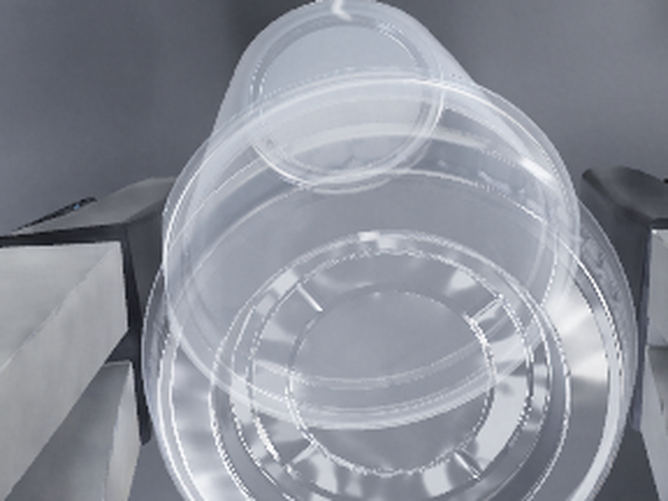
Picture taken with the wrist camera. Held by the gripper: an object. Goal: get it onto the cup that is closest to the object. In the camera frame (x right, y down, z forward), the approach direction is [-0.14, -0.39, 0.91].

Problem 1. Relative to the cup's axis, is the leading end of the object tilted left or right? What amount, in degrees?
right, 5°
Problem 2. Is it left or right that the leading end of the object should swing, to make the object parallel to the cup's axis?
left
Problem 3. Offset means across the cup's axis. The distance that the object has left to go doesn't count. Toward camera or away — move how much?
2.5 mm toward the camera.
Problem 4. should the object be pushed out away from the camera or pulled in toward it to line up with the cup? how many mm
pulled in toward the camera, 2.5 mm
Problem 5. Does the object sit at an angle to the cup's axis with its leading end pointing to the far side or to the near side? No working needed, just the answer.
far side
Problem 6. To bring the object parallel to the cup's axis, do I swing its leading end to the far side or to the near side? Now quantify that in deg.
near side, 12°
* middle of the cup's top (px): (373, 263)
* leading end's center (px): (390, 357)
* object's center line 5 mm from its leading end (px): (391, 383)
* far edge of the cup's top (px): (404, 430)
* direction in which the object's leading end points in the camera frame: [-0.03, -0.21, 0.98]
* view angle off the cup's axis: 36°
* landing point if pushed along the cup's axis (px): (376, 283)
